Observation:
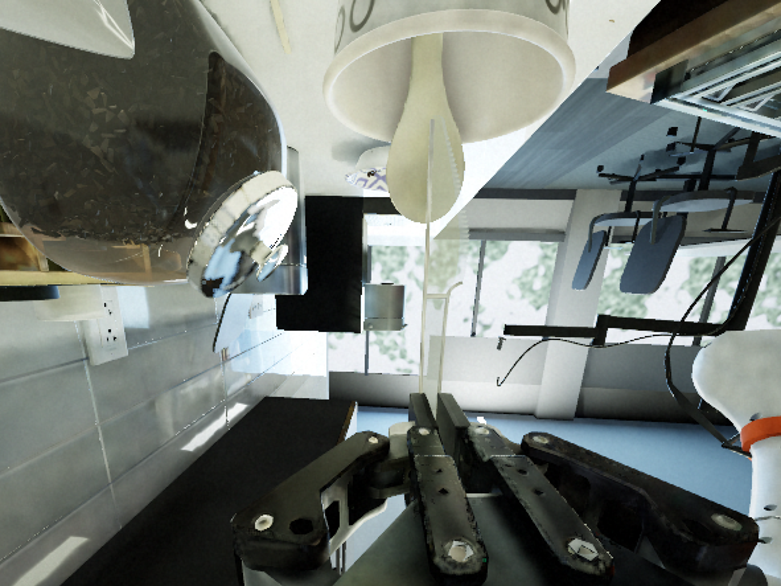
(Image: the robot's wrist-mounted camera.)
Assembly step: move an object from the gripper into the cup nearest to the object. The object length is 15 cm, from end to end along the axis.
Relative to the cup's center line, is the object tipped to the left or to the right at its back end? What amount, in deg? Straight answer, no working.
1° right
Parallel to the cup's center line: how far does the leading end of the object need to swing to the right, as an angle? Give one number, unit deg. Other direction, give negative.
1
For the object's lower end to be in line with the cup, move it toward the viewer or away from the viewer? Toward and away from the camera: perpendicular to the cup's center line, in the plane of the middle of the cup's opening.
Toward
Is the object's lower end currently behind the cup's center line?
Yes
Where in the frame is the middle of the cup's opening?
[440, 104]
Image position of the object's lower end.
[438, 115]
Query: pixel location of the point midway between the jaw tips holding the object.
[428, 412]
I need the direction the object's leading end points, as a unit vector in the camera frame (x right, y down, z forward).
[0.01, -0.96, -0.26]
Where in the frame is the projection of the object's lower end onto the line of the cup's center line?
[439, 109]
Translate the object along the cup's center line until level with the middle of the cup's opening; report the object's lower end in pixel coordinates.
[439, 110]
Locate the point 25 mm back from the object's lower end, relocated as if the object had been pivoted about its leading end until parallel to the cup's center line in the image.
[433, 186]
